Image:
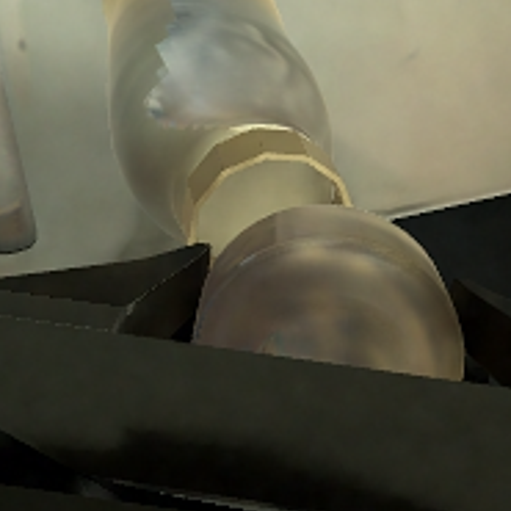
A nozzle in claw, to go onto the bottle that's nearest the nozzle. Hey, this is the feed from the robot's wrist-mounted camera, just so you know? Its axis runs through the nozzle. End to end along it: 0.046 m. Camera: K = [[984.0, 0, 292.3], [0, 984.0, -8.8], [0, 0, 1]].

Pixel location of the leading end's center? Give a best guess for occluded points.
[323, 315]
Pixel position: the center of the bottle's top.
[273, 230]
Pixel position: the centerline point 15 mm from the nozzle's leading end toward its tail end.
[321, 359]
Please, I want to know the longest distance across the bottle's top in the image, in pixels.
169 px
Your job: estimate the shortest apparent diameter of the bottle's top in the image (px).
147 px
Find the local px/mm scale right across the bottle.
4.4
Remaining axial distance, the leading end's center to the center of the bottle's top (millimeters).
50.9 mm
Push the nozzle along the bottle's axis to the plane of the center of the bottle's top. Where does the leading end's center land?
[269, 186]
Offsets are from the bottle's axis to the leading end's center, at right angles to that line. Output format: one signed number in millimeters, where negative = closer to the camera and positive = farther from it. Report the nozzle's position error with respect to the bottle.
-10.9
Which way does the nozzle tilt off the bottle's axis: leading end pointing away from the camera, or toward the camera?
away
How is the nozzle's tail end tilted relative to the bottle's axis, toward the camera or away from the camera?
toward
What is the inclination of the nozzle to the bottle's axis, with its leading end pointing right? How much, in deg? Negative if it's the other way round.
+11.8
